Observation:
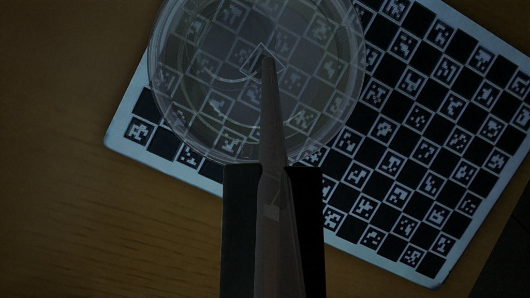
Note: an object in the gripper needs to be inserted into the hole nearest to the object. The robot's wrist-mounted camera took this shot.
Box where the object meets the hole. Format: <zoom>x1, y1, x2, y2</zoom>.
<zoom>210, 10, 310, 110</zoom>
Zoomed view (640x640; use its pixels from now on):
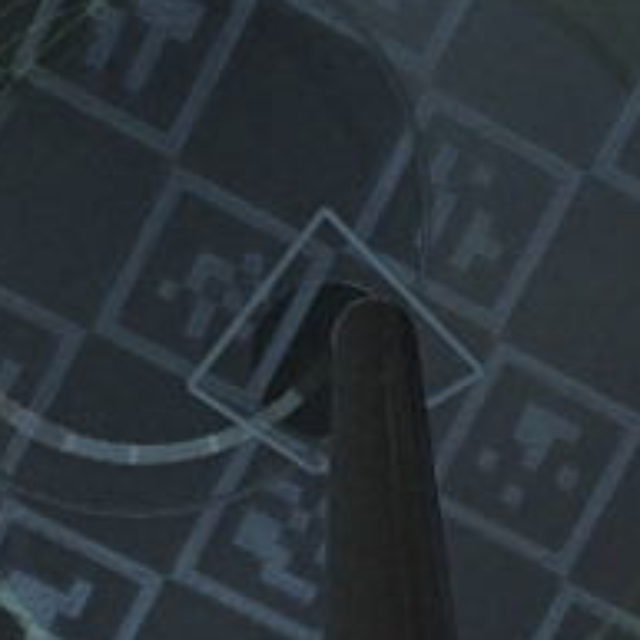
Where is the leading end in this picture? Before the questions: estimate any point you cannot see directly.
(375, 339)
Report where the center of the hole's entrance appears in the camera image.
(343, 345)
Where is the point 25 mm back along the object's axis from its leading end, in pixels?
(378, 397)
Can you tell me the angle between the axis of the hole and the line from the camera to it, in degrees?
11
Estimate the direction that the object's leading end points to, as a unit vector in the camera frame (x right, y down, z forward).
[0.00, -0.31, 0.95]
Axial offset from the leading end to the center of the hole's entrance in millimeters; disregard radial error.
Can't tell exactly when looking along the axis: about 0 to 10 mm. A look from the side would help.
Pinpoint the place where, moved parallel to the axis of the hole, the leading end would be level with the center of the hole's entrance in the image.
(370, 335)
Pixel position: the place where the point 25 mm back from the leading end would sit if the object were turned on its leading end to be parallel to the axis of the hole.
(437, 389)
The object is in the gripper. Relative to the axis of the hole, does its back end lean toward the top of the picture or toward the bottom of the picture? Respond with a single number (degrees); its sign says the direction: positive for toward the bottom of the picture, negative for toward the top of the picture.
1
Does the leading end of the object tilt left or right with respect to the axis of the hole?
right
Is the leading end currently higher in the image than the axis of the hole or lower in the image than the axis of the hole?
higher
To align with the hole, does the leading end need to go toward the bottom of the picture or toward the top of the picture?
down
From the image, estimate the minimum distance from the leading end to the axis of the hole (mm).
2.0
